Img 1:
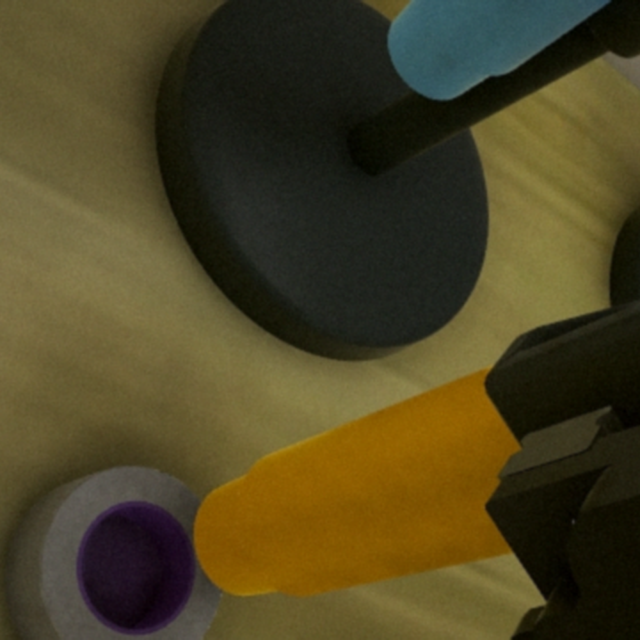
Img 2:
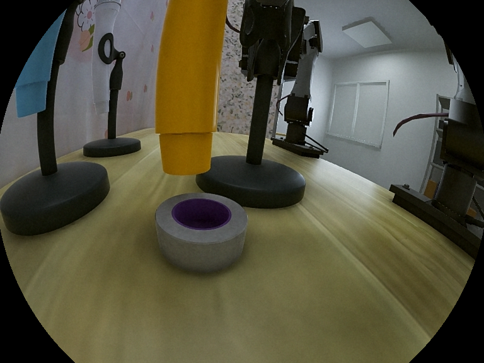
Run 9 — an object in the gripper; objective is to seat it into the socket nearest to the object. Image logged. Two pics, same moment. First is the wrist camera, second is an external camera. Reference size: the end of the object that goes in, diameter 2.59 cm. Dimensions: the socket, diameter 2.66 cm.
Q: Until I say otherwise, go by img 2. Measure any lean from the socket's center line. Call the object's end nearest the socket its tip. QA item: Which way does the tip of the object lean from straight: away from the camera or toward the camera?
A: The tip leans 4° toward the camera.

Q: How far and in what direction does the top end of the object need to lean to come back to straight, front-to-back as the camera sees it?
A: 4° toward the camera

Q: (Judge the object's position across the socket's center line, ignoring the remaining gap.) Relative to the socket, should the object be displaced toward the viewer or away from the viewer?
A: Toward the viewer

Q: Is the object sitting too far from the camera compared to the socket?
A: Yes

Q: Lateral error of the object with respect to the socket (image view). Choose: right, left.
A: Left

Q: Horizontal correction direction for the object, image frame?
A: right

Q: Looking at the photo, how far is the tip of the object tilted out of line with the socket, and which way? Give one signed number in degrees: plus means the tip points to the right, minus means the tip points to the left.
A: 5°
